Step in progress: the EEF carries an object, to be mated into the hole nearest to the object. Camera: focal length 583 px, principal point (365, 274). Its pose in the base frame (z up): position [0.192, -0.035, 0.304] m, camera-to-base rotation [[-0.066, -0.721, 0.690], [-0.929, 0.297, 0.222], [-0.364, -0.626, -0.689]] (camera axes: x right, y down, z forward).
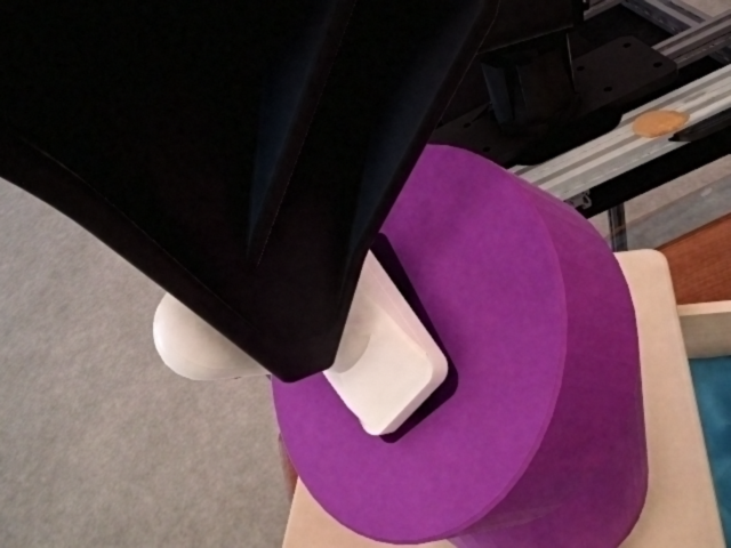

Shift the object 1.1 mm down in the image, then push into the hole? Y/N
No. Swing the object's rear end 7° up in the image and 3° away from the camera, pivoting on its leading end. Roll it 4° clockwise, as seen from its rear end. Then make that move, and guide it straight in.
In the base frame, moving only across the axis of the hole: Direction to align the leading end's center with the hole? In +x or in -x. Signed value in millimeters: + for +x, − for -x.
-0.8
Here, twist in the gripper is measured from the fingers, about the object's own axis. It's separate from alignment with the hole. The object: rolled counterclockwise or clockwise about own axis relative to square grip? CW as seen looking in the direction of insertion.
clockwise
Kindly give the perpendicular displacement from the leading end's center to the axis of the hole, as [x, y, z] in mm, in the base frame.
[-0.8, 0.6, -0.6]
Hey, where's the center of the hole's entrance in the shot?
(382, 332)
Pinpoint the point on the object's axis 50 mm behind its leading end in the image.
(181, 328)
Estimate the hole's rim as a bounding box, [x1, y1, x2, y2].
[321, 225, 465, 450]
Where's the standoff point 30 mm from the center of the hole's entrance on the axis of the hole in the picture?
(286, 315)
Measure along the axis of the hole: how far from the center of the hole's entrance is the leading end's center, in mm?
5.3 mm
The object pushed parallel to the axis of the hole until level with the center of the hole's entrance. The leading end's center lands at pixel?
(384, 327)
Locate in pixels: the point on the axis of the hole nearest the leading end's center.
(367, 329)
